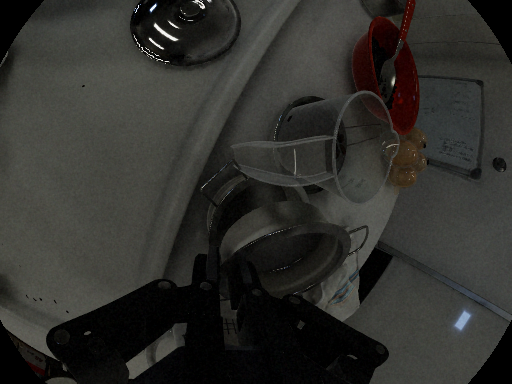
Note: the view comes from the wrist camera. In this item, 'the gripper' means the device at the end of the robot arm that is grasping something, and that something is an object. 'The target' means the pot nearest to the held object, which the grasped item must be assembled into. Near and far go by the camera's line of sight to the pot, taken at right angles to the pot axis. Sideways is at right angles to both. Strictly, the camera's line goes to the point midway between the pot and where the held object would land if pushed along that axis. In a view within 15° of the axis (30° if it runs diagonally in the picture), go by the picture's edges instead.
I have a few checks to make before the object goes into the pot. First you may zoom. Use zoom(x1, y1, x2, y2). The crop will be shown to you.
zoom(160, 140, 360, 340)
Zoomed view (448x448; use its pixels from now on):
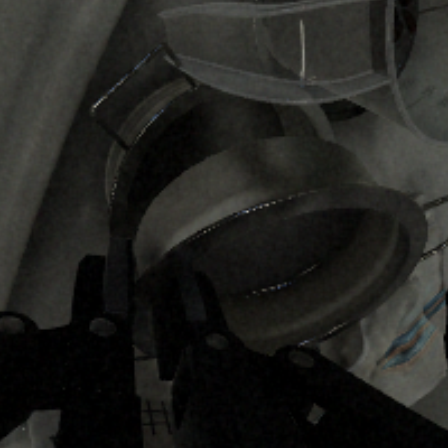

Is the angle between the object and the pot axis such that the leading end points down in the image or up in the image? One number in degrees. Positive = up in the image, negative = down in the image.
21.2

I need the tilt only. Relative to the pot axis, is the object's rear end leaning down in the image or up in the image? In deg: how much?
down, 21.2°

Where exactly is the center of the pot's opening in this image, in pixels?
(238, 202)

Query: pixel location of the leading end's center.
(258, 229)

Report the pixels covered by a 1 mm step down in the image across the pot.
2.7

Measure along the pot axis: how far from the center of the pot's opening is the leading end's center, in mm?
17.4 mm

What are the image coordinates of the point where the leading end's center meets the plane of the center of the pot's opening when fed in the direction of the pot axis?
(234, 207)

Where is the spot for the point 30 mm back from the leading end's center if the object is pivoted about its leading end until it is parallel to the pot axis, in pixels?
(309, 275)
